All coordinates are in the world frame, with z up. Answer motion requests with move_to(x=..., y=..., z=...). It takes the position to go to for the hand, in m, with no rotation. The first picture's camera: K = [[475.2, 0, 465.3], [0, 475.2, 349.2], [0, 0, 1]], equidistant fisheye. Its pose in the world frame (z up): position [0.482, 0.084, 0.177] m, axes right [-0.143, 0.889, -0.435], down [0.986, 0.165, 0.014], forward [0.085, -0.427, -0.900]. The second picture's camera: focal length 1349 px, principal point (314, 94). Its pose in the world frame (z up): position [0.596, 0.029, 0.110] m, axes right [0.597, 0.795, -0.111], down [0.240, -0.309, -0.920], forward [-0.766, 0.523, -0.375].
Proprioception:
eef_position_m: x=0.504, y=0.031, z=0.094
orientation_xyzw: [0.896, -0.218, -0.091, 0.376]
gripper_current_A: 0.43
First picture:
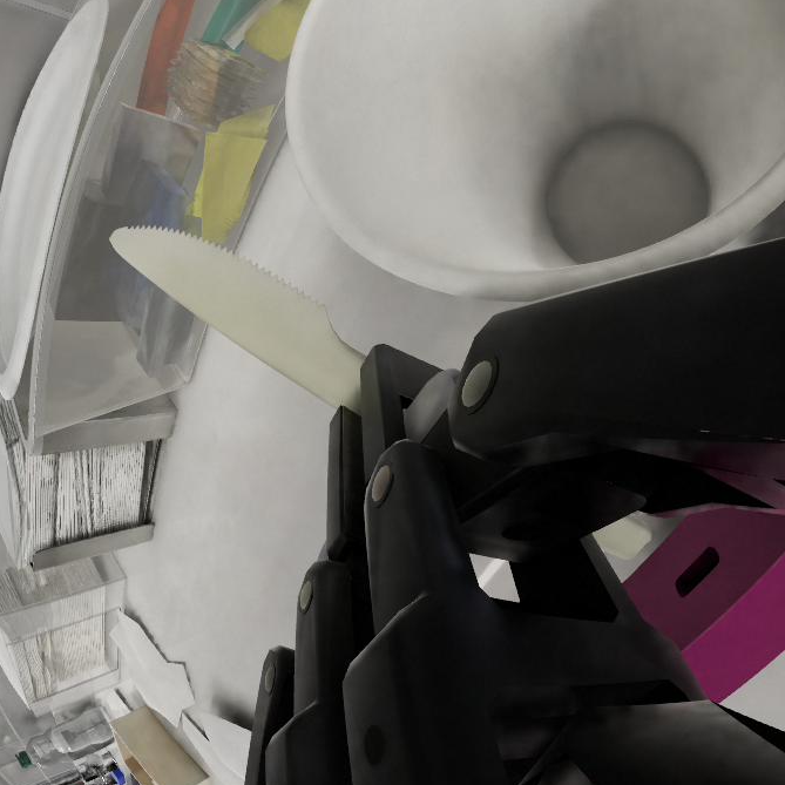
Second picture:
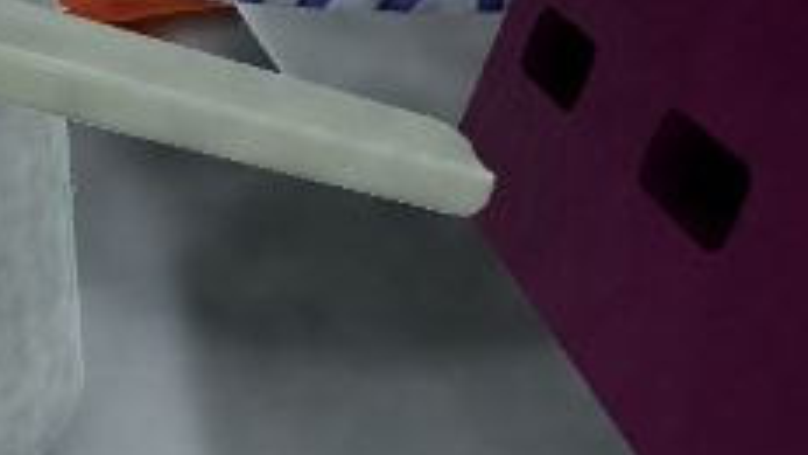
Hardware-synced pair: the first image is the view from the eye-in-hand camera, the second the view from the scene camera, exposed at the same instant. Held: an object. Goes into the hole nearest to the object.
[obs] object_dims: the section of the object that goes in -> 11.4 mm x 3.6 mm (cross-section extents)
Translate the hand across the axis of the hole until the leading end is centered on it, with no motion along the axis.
move_to(x=0.503, y=0.033, z=0.097)
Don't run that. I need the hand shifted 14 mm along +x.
move_to(x=0.518, y=0.031, z=0.094)
